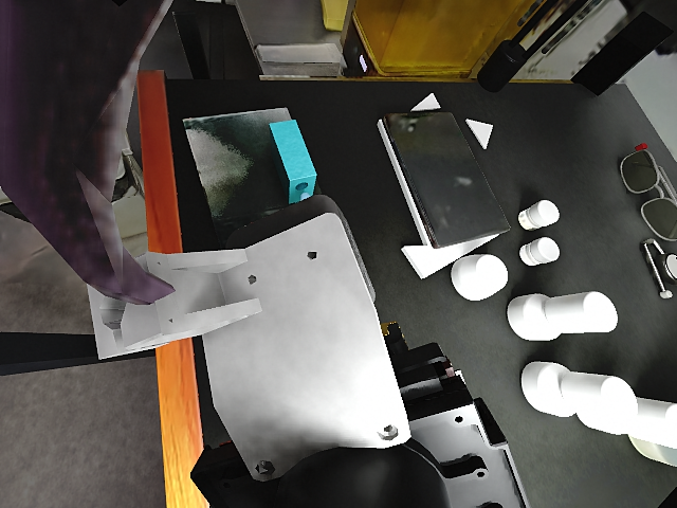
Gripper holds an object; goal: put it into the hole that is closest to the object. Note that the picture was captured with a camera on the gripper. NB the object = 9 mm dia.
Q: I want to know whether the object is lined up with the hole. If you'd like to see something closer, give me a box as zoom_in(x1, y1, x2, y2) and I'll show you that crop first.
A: zoom_in(240, 120, 350, 230)
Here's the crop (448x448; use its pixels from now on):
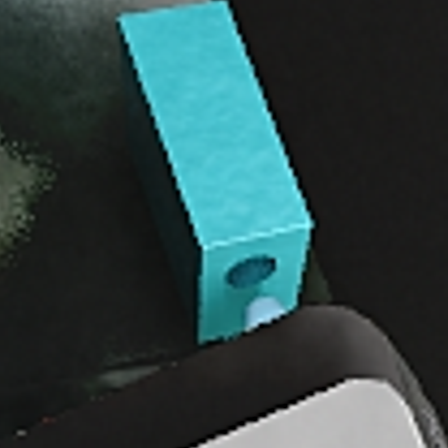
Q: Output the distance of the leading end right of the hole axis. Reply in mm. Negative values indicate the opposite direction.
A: -0.5
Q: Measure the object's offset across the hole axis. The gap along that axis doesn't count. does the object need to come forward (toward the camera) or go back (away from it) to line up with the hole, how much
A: back, 3.1 mm
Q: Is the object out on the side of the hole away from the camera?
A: No
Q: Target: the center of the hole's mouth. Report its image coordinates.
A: (251, 271)
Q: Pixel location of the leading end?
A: (261, 307)
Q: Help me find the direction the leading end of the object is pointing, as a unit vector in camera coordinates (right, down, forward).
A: [-0.35, -0.92, 0.19]
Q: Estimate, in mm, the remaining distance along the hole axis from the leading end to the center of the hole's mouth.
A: 9.2 mm
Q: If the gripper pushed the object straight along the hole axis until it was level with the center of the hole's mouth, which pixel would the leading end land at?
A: (245, 265)
